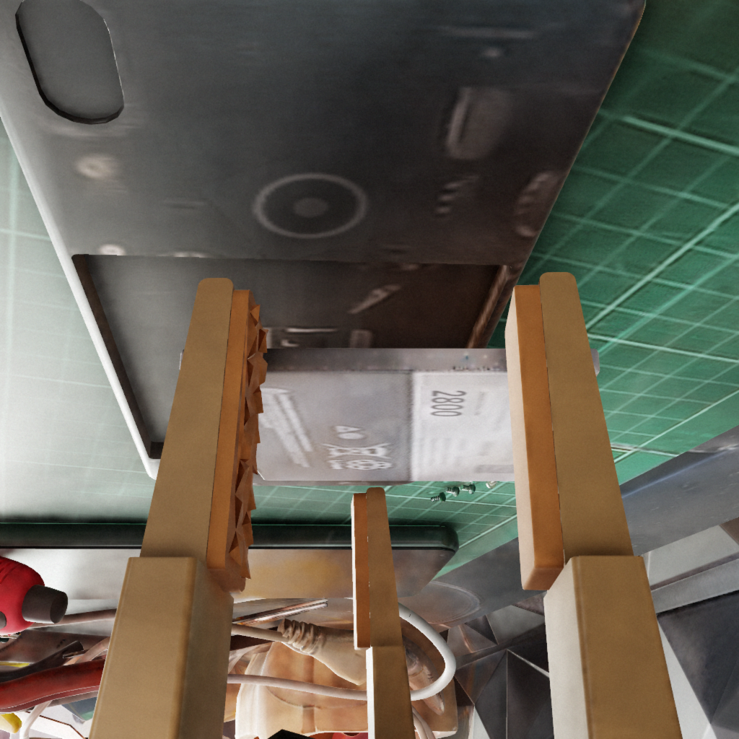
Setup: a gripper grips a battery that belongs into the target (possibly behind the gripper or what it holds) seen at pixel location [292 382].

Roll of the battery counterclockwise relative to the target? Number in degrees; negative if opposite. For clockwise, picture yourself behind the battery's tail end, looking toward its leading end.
+7.9

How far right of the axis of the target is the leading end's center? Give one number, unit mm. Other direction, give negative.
+18

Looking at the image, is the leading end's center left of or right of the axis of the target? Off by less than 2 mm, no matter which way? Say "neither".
Right

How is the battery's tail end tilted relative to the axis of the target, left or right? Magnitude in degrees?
Left, 2.7°

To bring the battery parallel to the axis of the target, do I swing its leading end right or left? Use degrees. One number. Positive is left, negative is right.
+2.7

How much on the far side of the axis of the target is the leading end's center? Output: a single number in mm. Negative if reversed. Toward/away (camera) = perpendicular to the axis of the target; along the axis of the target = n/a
+3

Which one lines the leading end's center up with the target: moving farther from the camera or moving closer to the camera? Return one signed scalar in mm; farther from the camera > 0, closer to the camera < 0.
-3

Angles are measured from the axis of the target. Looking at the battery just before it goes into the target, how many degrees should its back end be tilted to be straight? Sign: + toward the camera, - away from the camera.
+7.3°

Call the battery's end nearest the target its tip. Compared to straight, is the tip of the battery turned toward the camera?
Yes

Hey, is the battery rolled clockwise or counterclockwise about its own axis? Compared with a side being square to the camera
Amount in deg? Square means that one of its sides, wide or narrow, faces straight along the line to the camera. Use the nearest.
Counterclockwise, 1.1°
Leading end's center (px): [391, 420]
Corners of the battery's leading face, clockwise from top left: [178, 345], [599, 346], [525, 466], [264, 464]
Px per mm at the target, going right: 5.5
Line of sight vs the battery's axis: 74.4°
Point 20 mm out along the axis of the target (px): [292, 487]
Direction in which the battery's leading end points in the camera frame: [0.02, -0.95, 0.33]
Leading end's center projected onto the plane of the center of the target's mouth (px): [389, 387]
